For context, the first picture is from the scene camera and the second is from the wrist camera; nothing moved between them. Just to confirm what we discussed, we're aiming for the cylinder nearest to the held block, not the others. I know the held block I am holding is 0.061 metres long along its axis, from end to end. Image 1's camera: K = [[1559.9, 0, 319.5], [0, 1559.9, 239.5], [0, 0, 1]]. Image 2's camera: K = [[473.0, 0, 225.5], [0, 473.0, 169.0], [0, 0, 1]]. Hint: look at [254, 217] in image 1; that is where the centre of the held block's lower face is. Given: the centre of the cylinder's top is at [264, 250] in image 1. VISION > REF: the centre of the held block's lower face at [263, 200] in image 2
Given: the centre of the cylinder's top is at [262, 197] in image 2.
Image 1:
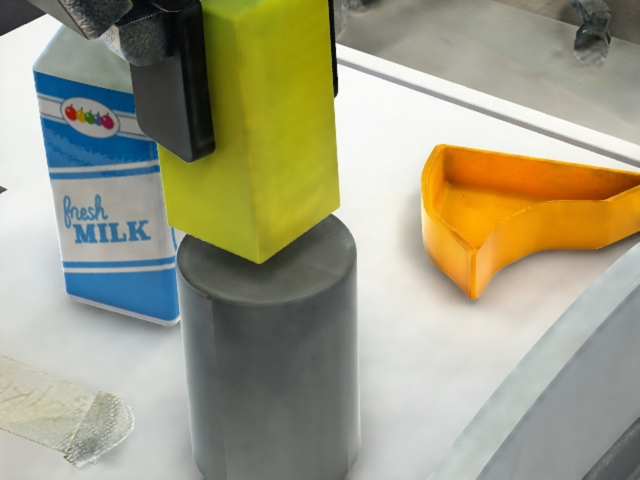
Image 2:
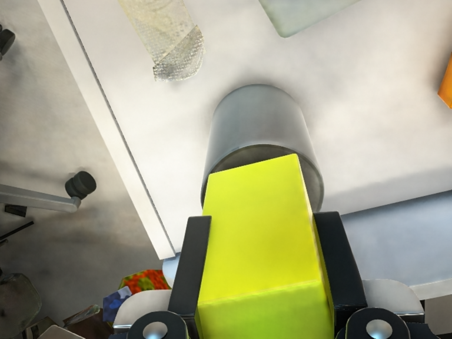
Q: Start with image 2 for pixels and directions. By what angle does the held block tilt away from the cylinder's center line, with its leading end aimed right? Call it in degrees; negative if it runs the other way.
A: +1
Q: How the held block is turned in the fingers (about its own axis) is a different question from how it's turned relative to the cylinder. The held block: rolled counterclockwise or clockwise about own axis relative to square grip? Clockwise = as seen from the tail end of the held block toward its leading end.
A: Counterclockwise
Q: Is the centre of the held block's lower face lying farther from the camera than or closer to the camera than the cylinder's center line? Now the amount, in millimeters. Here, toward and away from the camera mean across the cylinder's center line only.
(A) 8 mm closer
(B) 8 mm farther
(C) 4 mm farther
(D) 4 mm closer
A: D
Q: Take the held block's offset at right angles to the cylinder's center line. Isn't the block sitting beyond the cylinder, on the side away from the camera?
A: No
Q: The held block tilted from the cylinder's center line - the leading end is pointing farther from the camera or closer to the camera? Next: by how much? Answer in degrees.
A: Farther, 1 deg
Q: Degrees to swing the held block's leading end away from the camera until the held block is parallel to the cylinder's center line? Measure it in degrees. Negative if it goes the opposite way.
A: -1
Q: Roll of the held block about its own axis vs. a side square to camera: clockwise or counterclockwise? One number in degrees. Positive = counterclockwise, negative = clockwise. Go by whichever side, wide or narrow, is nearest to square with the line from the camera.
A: +13
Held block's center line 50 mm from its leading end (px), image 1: [235, 23]
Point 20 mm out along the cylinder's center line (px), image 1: [260, 178]
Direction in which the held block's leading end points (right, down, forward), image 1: [0.06, 0.83, 0.55]
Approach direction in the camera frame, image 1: [0.03, 0.83, 0.56]
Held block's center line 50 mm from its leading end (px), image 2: [267, 307]
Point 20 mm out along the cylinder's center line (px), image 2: [264, 231]
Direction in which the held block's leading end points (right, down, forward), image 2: [0.05, -0.46, 0.89]
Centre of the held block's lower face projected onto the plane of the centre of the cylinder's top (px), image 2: [262, 188]
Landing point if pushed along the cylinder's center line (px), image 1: [256, 243]
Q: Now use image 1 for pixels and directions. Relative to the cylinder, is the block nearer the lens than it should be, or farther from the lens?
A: Farther
